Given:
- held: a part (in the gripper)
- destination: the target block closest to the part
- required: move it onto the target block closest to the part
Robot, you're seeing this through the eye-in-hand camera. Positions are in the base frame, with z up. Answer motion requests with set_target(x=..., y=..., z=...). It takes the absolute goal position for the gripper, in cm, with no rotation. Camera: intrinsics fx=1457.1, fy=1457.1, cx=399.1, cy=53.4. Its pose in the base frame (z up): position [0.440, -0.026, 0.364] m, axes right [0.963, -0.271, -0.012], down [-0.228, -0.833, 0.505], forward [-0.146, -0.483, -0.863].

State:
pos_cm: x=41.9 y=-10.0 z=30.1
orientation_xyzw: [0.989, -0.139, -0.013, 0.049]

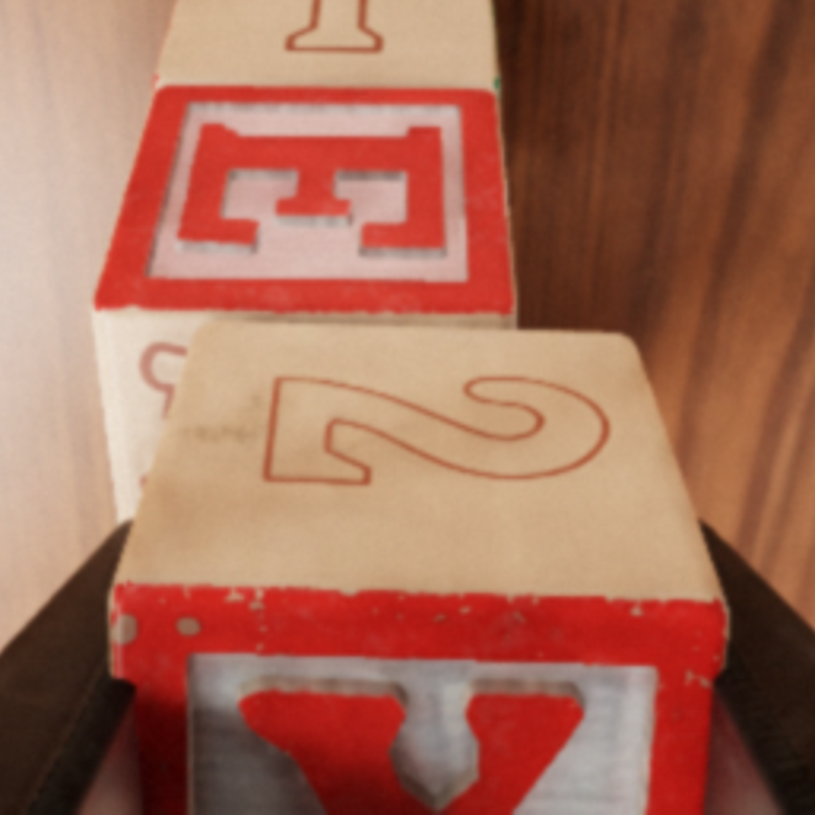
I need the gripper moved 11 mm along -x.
set_target(x=40.8, y=-10.0, z=30.1)
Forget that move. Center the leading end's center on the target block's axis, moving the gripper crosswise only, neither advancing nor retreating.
set_target(x=41.2, y=-9.8, z=30.1)
